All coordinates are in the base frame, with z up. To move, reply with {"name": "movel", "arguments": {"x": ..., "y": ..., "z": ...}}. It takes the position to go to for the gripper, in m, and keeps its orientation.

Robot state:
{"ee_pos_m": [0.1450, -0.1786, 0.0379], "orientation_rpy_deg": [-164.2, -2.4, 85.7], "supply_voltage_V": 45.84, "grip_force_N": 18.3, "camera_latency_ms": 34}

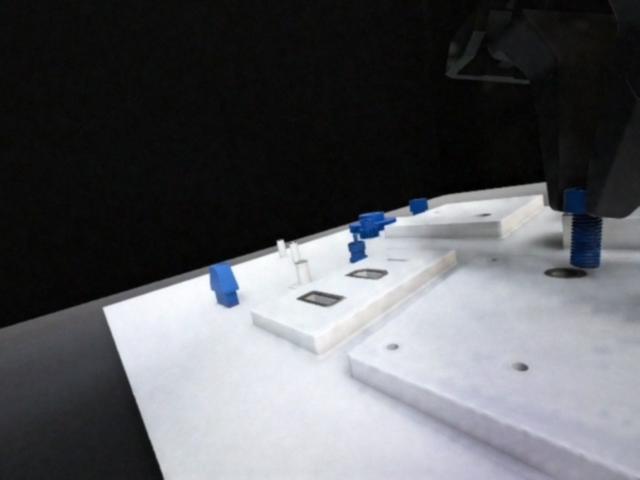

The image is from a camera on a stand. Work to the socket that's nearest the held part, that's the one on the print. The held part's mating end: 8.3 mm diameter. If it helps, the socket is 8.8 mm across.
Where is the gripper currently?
[0.1450, -0.1786, 0.0379]

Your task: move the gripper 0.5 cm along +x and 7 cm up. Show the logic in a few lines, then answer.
Now at [0.1450, -0.1786, 0.0379]
Move by [0.0050, 0.0000, 0.0700]
x: 0.1450 + 0.0050 = 0.1500
y: -0.1786 + 0.0000 = -0.1786
z: 0.0379 + 0.0700 = 0.1079
So: {"name": "movel", "arguments": {"x": 0.1500, "y": -0.1786, "z": 0.1079}}

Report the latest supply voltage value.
45.84 V
